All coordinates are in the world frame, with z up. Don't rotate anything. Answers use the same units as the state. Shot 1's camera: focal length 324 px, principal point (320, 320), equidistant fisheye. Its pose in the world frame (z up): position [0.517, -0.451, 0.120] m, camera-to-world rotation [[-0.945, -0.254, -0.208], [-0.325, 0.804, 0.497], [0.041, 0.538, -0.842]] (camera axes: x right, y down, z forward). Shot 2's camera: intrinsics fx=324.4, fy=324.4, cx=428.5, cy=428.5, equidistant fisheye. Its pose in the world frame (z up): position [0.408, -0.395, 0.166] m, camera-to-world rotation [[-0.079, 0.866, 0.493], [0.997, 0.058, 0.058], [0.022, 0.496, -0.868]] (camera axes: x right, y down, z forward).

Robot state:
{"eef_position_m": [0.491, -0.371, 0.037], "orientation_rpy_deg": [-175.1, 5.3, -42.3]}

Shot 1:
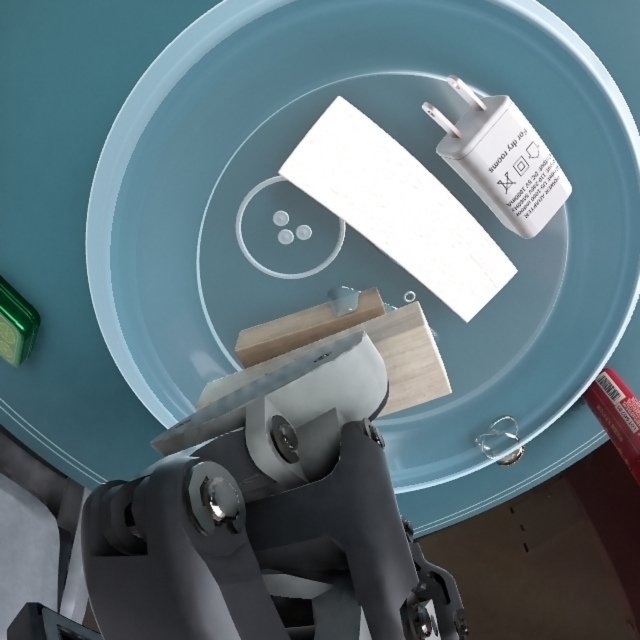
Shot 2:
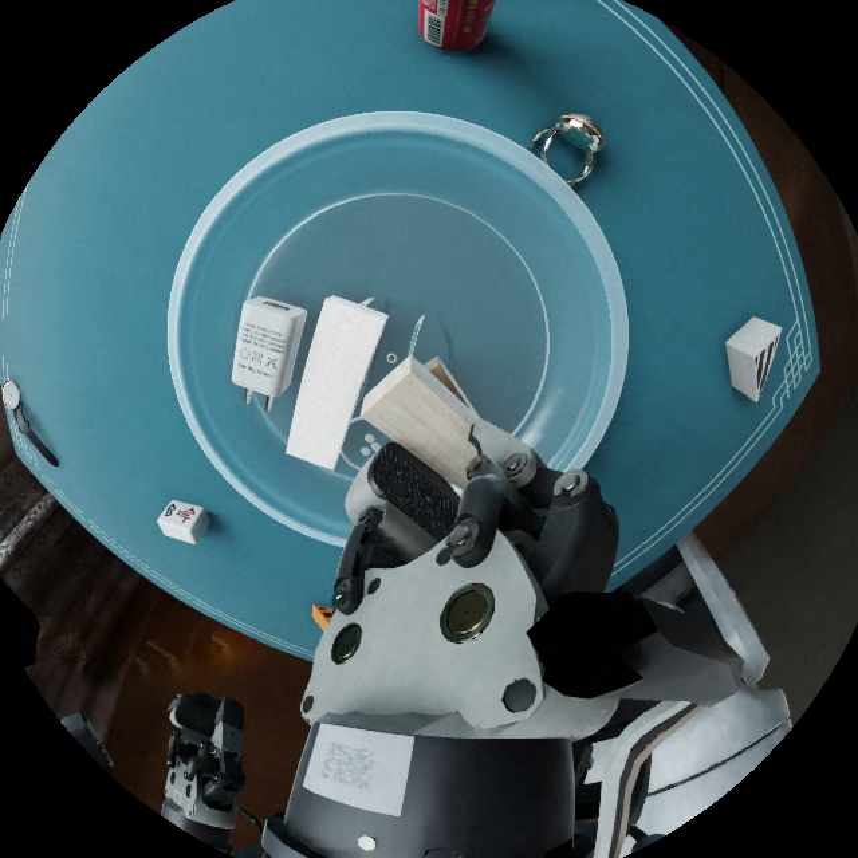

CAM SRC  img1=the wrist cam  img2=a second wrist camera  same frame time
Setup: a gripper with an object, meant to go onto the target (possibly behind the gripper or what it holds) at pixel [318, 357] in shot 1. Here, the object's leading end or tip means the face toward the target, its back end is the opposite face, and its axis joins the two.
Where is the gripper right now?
[0.491, -0.371, 0.037]

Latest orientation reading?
[-175.1, 5.3, -42.3]

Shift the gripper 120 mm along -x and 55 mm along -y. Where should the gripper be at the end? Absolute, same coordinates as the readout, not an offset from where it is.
[0.371, -0.426, 0.037]

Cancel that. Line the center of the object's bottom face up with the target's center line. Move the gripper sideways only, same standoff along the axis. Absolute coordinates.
[0.491, -0.374, 0.037]
